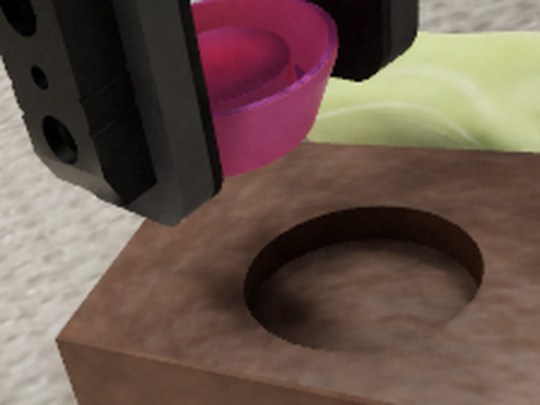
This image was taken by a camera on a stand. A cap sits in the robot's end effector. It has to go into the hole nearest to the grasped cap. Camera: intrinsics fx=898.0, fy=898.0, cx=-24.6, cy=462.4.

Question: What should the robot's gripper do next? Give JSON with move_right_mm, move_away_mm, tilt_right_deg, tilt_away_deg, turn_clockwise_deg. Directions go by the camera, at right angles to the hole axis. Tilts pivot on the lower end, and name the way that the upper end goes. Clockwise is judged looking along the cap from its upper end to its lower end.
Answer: {"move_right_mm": 16.4, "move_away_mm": -6.9, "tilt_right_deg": -3, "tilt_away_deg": 3, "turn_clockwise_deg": 0}
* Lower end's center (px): [221, 124]
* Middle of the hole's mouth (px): [357, 274]
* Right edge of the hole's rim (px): [482, 256]
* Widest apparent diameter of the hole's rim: 241 px
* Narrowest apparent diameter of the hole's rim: 143 px
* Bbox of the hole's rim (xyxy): [243, 206, 483, 351]
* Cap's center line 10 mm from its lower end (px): [215, 57]
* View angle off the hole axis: 50 degrees
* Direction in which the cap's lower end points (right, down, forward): [0.29, 0.60, 0.75]
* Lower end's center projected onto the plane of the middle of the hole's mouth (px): [241, 263]
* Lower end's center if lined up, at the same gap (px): [352, 125]
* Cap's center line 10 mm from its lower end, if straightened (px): [211, 56]
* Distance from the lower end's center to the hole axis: 18 mm
